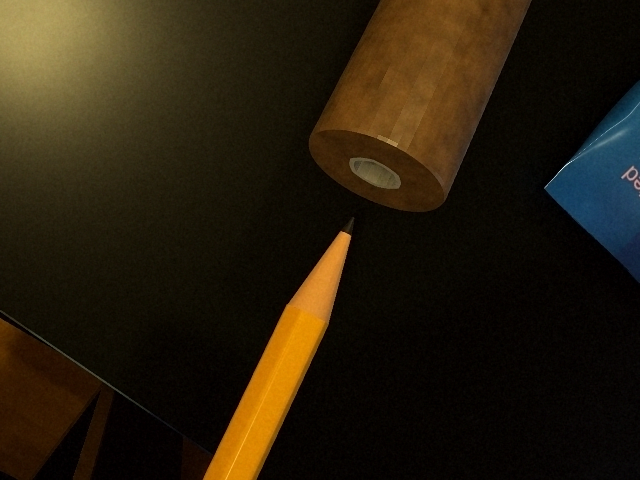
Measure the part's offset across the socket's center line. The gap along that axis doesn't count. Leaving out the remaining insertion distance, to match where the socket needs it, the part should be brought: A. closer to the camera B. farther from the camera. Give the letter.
B

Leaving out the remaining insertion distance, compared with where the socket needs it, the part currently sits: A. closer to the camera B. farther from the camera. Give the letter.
A

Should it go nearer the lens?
No

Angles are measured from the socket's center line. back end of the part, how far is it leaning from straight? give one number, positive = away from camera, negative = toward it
+7°

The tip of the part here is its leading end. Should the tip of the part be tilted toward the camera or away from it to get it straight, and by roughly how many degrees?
Away from the camera, 7°
